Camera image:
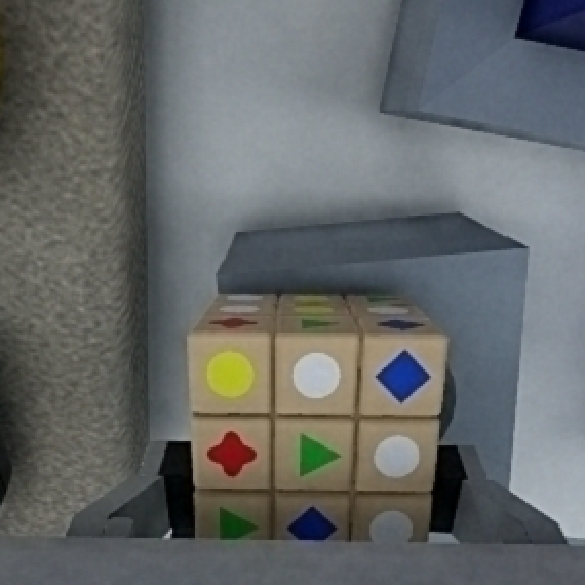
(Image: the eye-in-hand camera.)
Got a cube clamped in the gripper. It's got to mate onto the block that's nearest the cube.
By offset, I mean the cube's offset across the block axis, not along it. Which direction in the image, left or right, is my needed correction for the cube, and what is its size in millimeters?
Right, 19.1 mm
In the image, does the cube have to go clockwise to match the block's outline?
No.
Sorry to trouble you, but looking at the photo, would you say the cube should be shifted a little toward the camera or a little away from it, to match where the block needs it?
away
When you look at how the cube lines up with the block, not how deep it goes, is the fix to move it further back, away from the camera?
Yes
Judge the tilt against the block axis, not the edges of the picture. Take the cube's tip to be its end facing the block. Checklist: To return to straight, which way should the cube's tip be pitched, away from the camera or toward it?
The tip should be pitched 5° toward the camera.
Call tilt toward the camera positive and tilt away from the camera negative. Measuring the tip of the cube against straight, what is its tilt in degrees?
-5°
